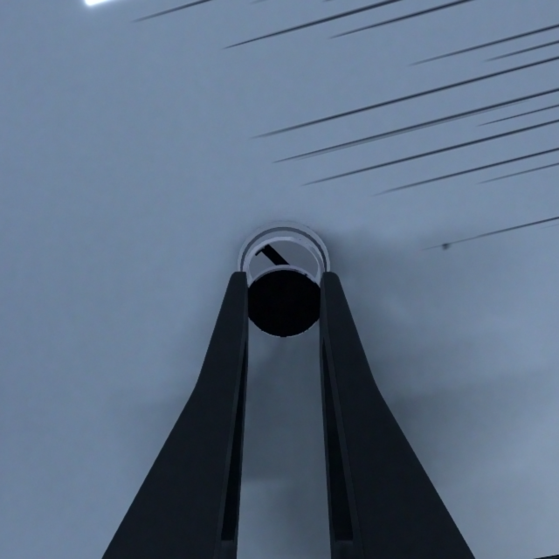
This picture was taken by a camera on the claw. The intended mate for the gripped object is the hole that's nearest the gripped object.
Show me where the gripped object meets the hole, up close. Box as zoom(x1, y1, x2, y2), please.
zoom(210, 190, 450, 430)
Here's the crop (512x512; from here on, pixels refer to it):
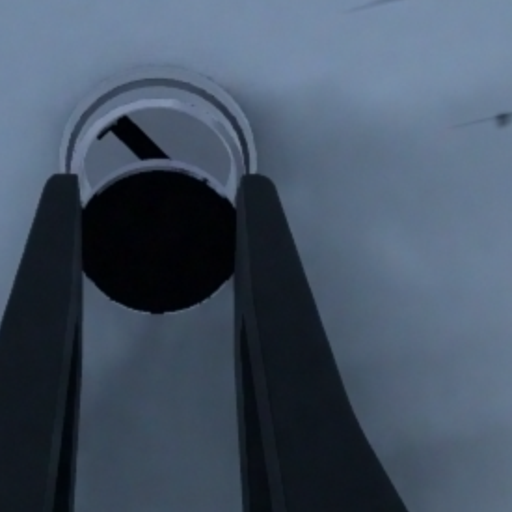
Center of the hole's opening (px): (157, 181)
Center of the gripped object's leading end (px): (158, 231)
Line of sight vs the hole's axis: 24°
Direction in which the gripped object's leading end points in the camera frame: [0.00, -0.42, 0.91]
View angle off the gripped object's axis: 27°
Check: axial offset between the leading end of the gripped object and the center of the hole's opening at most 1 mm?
No
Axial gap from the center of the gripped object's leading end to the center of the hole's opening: 28.3 mm
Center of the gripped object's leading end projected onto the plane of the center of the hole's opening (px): (159, 144)
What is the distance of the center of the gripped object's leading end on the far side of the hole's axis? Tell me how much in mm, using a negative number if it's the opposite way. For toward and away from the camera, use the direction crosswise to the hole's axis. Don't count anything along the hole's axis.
-5.8
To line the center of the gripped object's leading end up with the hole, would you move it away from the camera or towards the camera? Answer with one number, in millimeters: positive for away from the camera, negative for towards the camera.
5.8
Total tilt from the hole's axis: 1°
